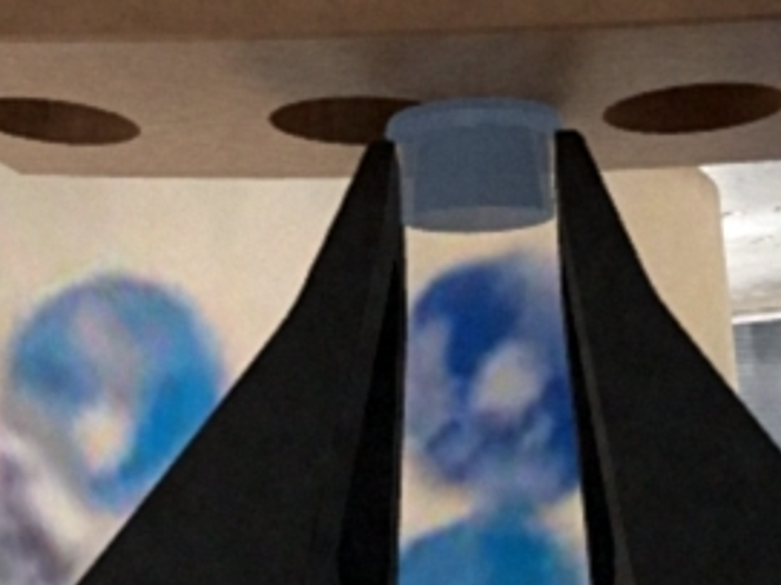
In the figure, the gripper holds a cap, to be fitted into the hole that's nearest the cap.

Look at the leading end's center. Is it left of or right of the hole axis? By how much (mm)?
14.5 mm right
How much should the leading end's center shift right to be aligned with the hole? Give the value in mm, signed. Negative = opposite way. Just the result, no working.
-14.5
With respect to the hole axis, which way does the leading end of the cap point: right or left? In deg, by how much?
1° left
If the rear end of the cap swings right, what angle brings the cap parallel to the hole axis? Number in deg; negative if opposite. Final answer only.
-1
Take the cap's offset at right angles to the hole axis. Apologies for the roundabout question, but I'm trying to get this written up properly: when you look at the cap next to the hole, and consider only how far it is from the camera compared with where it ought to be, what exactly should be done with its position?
Move it farther from the camera
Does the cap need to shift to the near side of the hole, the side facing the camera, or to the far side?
far
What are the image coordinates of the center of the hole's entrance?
[363, 122]
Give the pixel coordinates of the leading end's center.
[474, 121]
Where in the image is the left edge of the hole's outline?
[268, 121]
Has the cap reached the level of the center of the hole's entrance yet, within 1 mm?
Yes
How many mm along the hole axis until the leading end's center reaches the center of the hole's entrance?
0.9 mm
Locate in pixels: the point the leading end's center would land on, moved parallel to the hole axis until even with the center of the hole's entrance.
[474, 115]
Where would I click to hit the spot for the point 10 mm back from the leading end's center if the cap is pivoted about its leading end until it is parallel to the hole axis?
[476, 197]
